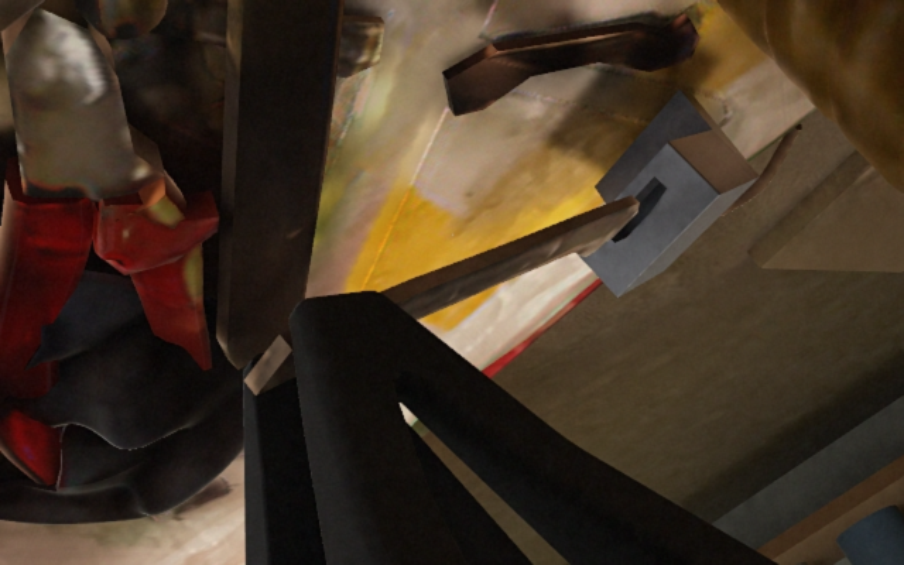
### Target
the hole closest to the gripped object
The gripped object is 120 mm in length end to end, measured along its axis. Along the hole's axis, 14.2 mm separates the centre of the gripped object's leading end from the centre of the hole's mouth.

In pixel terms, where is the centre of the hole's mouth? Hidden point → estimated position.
x=635, y=211

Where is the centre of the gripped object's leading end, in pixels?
x=624, y=219

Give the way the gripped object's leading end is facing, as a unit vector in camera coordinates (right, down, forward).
[0.53, -0.22, 0.82]

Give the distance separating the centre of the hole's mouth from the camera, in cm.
23.9 cm

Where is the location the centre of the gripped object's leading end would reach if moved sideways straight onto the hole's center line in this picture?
x=612, y=221

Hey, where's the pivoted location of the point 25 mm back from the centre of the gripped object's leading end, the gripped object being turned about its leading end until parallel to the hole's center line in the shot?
x=577, y=238

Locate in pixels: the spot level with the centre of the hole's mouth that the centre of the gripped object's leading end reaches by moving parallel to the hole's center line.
x=647, y=210

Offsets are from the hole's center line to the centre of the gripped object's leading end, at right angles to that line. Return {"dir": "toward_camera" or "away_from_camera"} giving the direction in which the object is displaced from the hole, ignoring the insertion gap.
{"dir": "toward_camera"}
